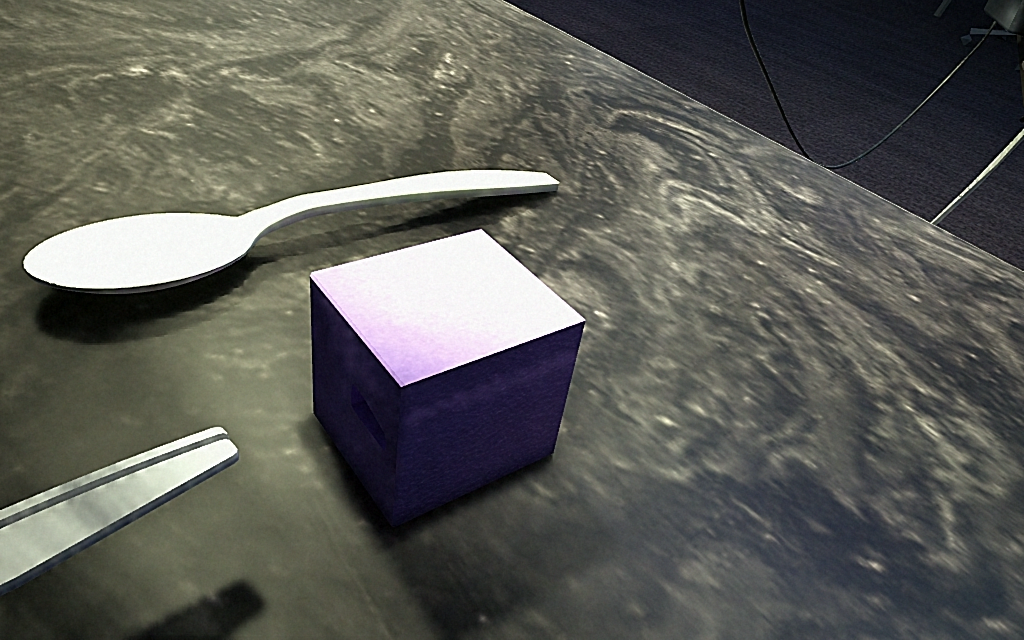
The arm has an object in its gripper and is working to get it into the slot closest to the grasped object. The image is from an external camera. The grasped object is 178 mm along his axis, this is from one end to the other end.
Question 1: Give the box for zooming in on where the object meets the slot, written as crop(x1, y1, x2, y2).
crop(0, 30, 610, 640)
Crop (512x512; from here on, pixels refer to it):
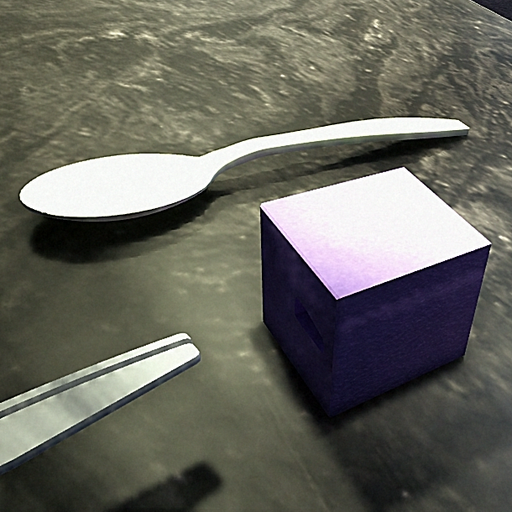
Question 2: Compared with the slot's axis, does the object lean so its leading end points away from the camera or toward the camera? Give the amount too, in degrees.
Away, 6 deg
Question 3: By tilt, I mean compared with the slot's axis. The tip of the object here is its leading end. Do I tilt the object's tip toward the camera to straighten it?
Yes.
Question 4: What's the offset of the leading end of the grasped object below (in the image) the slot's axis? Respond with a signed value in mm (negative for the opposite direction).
-4.0
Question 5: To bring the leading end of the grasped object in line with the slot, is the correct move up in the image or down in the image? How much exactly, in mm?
Down, 4.0 mm
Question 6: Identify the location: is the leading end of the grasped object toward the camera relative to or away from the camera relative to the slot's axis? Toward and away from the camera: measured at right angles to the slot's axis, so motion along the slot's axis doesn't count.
Away
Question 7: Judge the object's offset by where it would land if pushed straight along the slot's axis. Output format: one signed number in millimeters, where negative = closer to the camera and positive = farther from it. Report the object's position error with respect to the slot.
1.6
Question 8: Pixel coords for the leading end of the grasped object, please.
(193, 346)
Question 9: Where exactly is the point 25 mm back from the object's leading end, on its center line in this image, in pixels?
(60, 408)
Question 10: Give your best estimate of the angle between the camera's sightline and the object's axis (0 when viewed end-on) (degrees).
73 deg
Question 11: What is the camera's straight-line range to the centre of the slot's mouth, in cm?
14.6 cm
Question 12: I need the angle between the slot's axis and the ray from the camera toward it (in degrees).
70 deg
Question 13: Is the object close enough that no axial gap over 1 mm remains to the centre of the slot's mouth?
No
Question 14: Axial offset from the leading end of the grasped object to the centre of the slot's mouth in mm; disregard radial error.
23.6 mm
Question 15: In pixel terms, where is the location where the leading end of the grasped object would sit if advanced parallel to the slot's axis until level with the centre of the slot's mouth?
(300, 307)
